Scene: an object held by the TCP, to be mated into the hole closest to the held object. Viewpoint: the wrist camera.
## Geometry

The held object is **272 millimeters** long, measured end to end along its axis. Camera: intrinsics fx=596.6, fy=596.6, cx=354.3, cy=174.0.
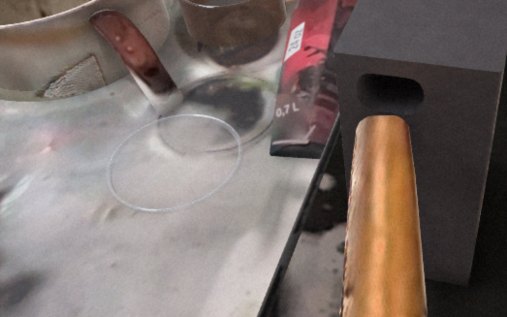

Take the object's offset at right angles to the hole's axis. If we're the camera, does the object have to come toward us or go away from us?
toward us
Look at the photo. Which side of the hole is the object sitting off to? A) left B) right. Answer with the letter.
B
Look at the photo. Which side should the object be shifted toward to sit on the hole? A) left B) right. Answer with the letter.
A
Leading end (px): (382, 127)
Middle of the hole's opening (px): (389, 94)
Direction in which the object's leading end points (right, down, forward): [0.03, -0.77, 0.64]
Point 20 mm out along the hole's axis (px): (365, 161)
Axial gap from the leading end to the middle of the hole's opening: 7.1 mm
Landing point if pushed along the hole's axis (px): (390, 105)
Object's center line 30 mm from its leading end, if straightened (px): (342, 242)
